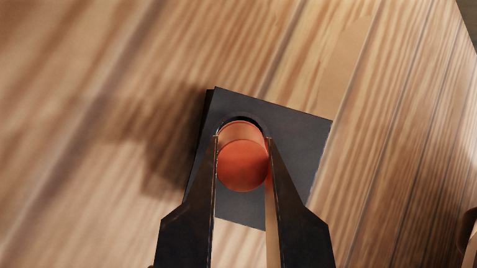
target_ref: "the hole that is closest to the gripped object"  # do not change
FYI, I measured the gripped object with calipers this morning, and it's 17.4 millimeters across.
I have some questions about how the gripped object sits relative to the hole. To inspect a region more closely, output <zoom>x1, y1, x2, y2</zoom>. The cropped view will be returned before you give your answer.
<zoom>180, 80, 280, 180</zoom>
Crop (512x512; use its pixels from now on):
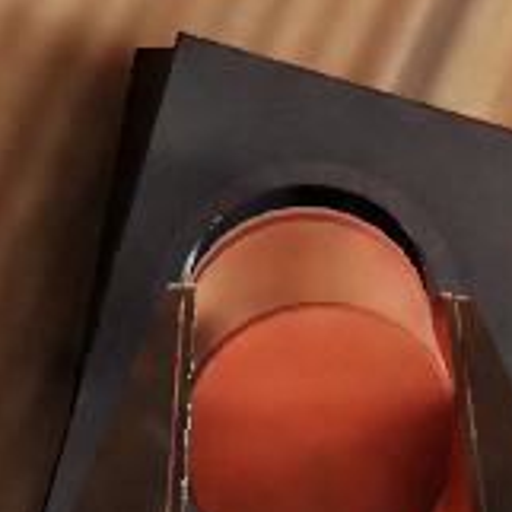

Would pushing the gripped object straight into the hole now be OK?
No. Swing the gripped object's rear end 10 deg toward the top of the picture, pivoting on its leading end. Then push it straight in.
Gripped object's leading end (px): (304, 329)
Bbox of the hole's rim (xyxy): [175, 185, 440, 449]
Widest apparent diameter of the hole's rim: 267 px
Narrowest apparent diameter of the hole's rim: 263 px
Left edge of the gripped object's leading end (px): (178, 330)
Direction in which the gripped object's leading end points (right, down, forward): [-0.03, -0.24, 0.97]
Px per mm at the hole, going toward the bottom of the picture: 13.4
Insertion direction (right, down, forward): [0.00, -0.08, 1.00]

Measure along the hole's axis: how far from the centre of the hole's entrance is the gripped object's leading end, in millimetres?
Unclear when looking along the axis: about 6 to 21 mm. A side view would settle it.
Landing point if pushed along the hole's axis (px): (304, 316)
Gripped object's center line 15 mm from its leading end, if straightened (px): (305, 355)
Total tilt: 10 deg
